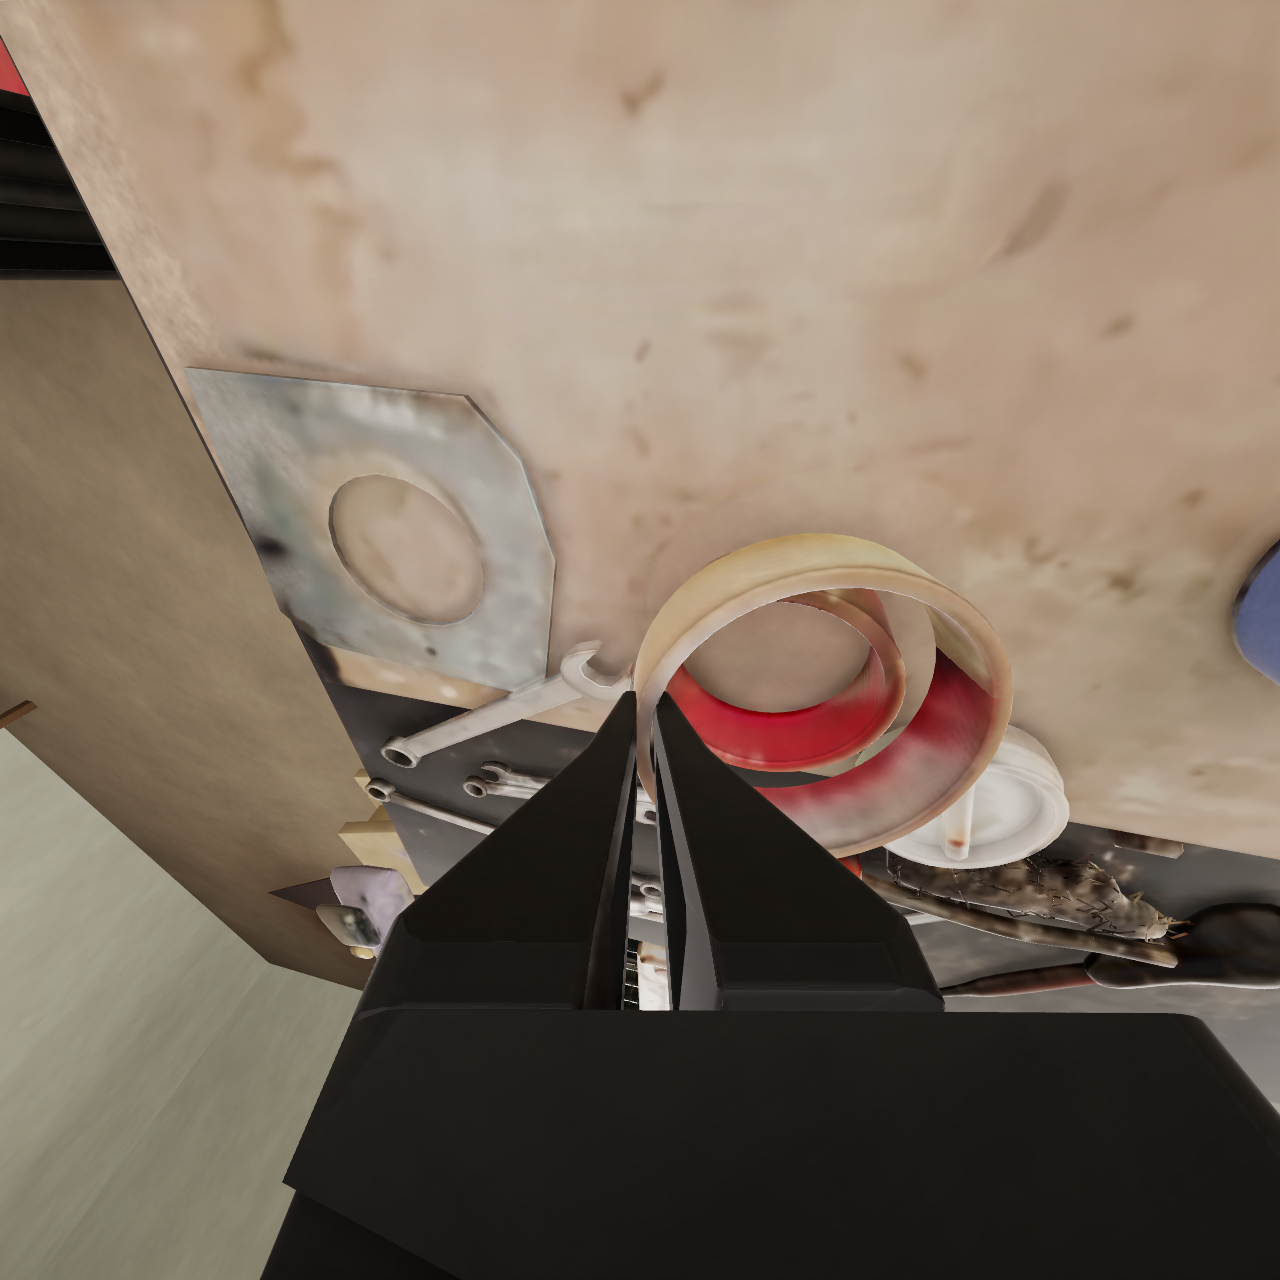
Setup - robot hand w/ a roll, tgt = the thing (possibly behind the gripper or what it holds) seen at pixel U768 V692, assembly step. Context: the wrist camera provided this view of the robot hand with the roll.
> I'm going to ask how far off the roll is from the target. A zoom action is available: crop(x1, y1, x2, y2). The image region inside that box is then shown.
crop(530, 280, 1220, 970)
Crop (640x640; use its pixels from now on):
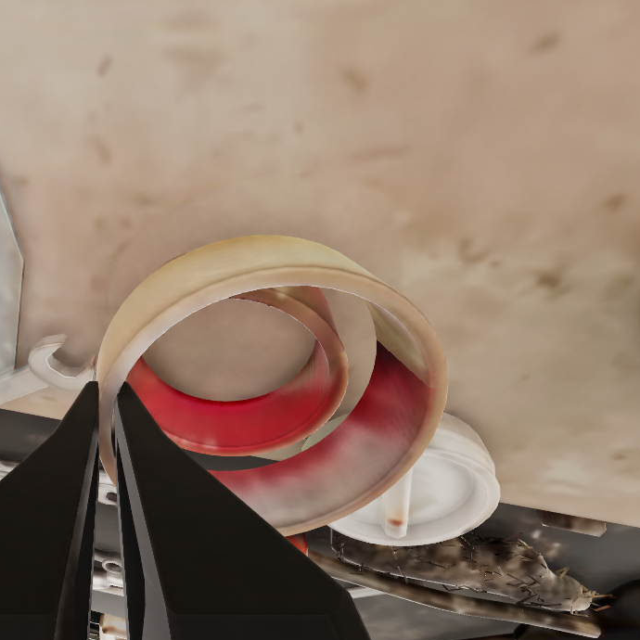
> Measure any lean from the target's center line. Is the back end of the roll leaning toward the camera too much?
Yes
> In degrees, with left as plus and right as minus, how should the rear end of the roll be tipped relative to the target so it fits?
+13°
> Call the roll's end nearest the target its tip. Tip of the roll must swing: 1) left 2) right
2
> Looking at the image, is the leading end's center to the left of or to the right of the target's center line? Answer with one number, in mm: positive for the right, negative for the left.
6
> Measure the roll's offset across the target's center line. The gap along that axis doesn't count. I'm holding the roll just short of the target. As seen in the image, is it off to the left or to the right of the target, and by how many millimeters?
To the right, 6 mm
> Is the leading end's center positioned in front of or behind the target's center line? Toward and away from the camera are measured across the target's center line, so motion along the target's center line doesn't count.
in front
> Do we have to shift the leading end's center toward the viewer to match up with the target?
no
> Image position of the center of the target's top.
(221, 383)
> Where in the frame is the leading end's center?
(240, 376)
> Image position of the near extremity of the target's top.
(218, 282)
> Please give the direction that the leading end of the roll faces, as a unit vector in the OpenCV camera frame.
[0.01, -0.48, 0.88]
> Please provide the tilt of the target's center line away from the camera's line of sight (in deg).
42 deg
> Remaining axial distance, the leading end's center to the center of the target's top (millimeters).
16 mm
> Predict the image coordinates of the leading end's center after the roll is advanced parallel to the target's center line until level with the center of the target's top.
(239, 342)
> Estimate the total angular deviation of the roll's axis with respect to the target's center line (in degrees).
14 deg
